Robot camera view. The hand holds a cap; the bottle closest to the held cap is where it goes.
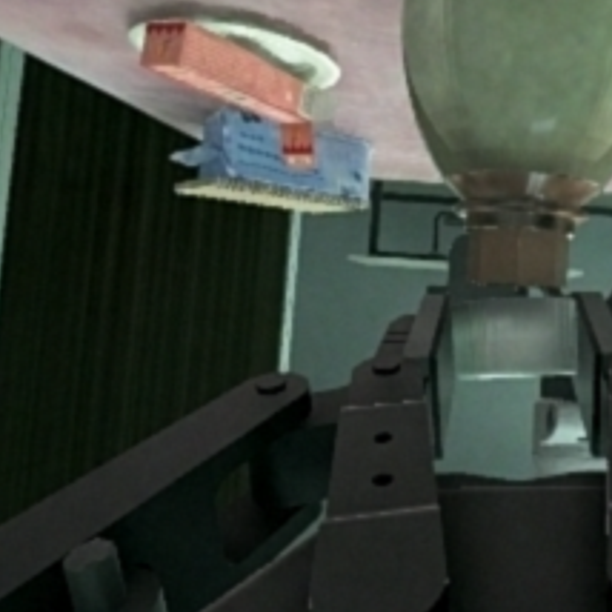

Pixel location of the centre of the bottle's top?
(516, 285)
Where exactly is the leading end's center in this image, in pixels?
(513, 304)
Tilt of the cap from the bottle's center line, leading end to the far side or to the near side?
far side
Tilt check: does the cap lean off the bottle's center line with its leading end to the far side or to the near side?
far side
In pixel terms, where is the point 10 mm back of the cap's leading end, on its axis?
(515, 348)
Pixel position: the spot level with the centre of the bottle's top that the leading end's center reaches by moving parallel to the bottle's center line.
(515, 285)
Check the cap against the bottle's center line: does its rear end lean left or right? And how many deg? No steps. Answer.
6.4° right
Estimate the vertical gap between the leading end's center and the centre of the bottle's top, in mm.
4.4
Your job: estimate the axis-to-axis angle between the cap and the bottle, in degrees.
9.3
